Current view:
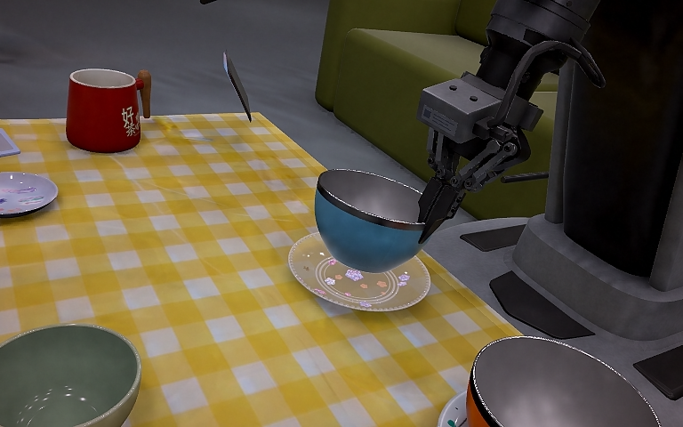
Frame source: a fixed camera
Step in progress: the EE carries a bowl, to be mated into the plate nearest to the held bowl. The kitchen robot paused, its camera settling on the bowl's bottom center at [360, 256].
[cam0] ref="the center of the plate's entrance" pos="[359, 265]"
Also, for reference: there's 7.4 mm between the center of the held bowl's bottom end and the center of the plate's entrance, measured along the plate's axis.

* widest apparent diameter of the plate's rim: 138 px
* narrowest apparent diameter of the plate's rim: 72 px
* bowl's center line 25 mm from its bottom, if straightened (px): [364, 234]
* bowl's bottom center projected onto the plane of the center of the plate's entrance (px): [358, 262]
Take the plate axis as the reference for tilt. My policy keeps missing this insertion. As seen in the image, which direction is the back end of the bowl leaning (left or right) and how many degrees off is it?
Right, 5 degrees
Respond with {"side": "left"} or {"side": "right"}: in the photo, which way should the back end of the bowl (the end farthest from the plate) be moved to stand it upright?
{"side": "left"}
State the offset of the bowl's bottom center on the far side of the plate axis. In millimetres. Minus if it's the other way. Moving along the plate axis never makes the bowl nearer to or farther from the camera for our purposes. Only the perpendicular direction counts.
6.3
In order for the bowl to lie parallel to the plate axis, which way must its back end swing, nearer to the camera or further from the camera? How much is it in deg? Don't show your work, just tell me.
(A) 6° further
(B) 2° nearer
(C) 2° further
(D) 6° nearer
D
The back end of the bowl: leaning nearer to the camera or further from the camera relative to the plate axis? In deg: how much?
further, 6°
